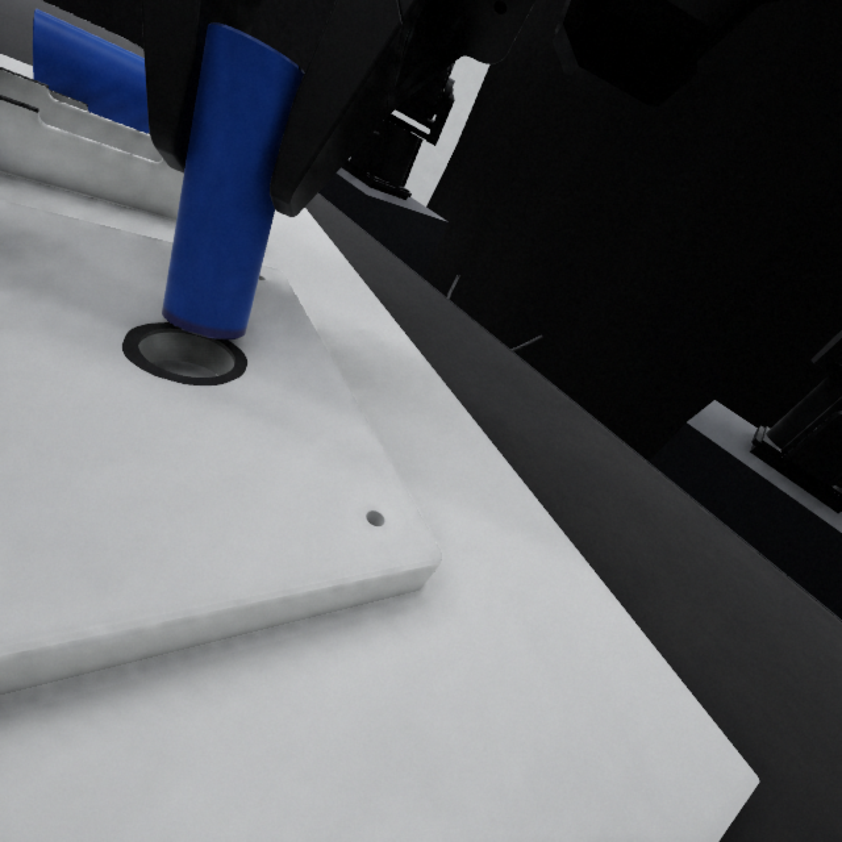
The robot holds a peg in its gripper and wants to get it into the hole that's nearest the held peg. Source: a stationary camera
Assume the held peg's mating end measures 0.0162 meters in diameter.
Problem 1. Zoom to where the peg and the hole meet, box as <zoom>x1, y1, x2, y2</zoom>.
<zoom>0, 0, 450, 450</zoom>
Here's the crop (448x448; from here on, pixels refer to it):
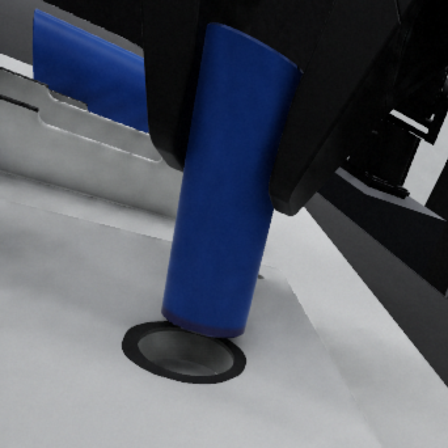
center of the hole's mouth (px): (188, 350)
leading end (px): (204, 323)
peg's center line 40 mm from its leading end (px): (246, 114)
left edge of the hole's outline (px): (138, 339)
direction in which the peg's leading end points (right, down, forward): [-0.37, 0.85, 0.37]
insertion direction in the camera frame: [-0.42, 0.76, 0.50]
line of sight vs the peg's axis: 71°
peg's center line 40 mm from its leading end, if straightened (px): (246, 115)
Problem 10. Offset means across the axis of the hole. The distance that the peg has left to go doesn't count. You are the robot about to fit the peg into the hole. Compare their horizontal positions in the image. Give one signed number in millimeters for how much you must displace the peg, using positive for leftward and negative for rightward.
+1.8 mm
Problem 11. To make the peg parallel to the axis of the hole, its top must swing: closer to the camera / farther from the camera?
closer
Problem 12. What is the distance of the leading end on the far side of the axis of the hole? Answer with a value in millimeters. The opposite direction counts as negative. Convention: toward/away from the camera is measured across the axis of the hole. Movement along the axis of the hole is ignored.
8.4
